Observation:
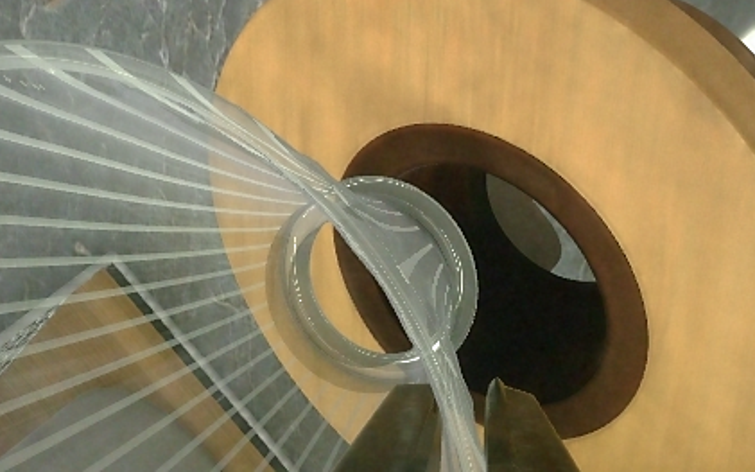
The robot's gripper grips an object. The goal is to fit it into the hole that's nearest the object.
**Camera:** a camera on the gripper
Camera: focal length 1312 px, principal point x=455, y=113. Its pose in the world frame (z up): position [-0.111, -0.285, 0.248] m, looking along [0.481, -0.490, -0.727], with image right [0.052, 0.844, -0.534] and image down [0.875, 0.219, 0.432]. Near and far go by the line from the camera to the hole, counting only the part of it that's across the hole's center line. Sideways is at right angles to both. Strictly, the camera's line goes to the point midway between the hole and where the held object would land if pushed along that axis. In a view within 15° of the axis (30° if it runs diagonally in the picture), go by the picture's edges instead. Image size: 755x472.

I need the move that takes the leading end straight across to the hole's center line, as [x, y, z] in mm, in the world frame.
[8.4, 9.3, 0.0]
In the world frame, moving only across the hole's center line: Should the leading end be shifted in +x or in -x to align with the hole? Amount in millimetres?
+x, 8.4 mm
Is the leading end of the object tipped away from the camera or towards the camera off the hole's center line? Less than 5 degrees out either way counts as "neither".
Away
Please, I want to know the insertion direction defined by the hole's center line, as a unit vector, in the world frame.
[0.00, 0.00, -1.00]
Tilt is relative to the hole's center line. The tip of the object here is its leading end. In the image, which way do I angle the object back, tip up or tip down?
Tip up
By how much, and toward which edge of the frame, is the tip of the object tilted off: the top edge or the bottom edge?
3.2° toward the bottom edge
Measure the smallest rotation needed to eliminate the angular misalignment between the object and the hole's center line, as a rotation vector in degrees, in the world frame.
[10, 18, 0]
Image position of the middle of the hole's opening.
x=479, y=288
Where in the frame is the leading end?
x=382, y=276
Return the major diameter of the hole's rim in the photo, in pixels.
280 px
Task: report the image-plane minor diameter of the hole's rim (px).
188 px
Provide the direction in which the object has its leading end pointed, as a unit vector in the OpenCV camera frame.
[0.37, -0.18, 0.91]
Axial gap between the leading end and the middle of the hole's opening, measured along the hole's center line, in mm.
14.1 mm
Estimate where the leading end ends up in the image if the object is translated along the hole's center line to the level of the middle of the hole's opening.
x=430, y=232
